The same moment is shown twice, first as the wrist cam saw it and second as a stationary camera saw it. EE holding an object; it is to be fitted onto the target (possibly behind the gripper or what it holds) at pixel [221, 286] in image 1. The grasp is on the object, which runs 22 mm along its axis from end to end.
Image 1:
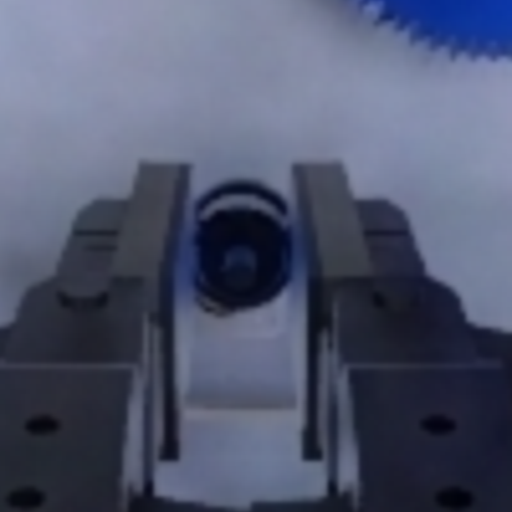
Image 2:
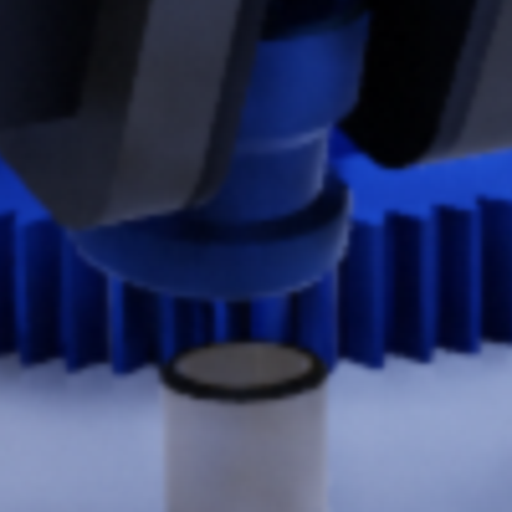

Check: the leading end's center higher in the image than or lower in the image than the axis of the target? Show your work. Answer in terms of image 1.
Leading end at [241, 228], target at [221, 286]
Gap along the axis ≈ 4.1 mm
Pushed straight on, it lands at [242, 227]
Its miss has a component of 59.0 px up in the image
Scale that way ≈ 7.14 px/mm
Offset = 59.0 / 7.14 = 8.3 mm
=> higher
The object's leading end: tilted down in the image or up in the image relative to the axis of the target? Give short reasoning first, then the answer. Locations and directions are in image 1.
Leading end at [241, 228]
20 mm back along its center line: [239, 270]
If it were straight, that would be at [238, 233]
The difference has a component of 37.9 px down in the image
At about 8.29 px/mm, that's 37.9 / 8.29 = 4.6 mm
Its rear end leans asin(4.6 / 20) = 13° that way, so its leading end points up in the image
=> up
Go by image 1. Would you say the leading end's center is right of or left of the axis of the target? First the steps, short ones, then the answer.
Leading end at [241, 228], target at [221, 286]
Gap along the axis ≈ 4.1 mm
Pushed straight on, it lands at [242, 227]
Its miss has a component of 20.8 px right
Scale that way ≈ 7.2 px/mm
Offset = 20.8 / 7.2 = 2.9 mm
=> right
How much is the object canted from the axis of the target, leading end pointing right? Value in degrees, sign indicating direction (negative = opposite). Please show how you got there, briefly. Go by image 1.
Leading end at [241, 228]
20 mm back along its center line: [239, 270]
If it were straight, that would be at [238, 233]
The difference has a component of 1.6 px right
At about 8.35 px/mm, that's 1.6 / 8.35 = 0.2 mm
Its rear end leans asin(0.2 / 20) = 1° that way, so its leading end points left
=> -1
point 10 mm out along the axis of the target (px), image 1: [218, 292]
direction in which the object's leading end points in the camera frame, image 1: [0.00, -0.08, 1.00]
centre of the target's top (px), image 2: [243, 364]
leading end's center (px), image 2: [202, 237]
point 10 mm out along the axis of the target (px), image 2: [240, 175]
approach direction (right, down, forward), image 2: [0.09, 0.93, 0.34]
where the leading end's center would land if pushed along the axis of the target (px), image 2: [203, 311]
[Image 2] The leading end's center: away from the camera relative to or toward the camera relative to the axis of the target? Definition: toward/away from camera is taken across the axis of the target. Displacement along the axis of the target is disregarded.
away
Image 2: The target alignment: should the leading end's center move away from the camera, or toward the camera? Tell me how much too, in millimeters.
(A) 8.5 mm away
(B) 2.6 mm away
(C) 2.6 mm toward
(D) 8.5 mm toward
D
